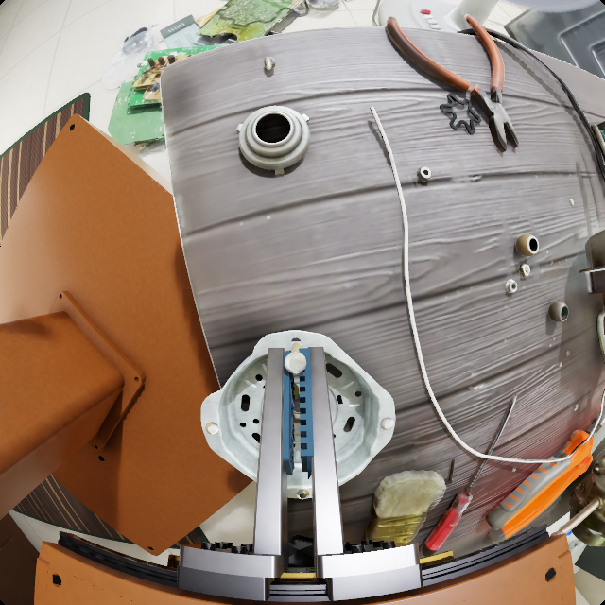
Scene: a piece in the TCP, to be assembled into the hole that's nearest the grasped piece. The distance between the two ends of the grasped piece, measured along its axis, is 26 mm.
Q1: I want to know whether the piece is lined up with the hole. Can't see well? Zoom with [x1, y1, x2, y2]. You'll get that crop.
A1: [260, 310, 360, 410]
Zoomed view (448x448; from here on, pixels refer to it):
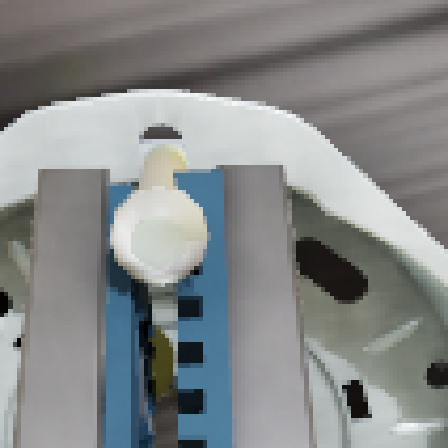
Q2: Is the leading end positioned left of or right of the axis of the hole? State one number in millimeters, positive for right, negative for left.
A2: 0
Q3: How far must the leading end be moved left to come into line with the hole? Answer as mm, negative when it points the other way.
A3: 0
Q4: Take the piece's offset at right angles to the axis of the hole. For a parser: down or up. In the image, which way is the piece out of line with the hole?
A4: up
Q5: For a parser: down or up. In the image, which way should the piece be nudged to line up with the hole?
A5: down
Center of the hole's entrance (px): [161, 145]
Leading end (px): [165, 163]
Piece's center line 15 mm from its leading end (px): [161, 204]
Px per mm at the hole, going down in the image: 9.3
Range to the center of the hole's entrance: 13.6 cm
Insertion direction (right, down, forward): [-0.02, -0.10, 0.99]
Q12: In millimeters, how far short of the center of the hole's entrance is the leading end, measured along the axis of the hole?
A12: Unclear when looking along the axis: probably 4 to 19 mm. A side view would help.
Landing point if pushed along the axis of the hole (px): [165, 130]
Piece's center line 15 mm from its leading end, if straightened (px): [164, 208]
